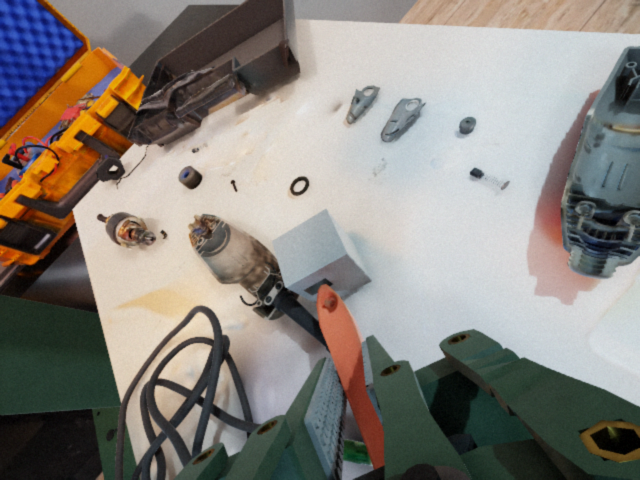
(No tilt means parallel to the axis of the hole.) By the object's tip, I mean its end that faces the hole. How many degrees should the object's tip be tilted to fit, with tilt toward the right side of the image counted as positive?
-2°
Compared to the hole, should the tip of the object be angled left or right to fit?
Left.
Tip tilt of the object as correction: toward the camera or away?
As correction, the tip should be tilted 13° toward the camera.
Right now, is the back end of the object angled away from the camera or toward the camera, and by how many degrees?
Toward the camera, 13 degrees
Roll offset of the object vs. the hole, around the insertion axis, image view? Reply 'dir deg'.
cw 8
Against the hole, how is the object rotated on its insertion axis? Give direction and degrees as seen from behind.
Clockwise 8°
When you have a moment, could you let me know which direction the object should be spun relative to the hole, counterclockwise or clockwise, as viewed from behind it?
Counterclockwise
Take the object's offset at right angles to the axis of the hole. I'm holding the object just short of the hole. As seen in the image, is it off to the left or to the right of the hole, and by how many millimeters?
To the right, 4.1 mm
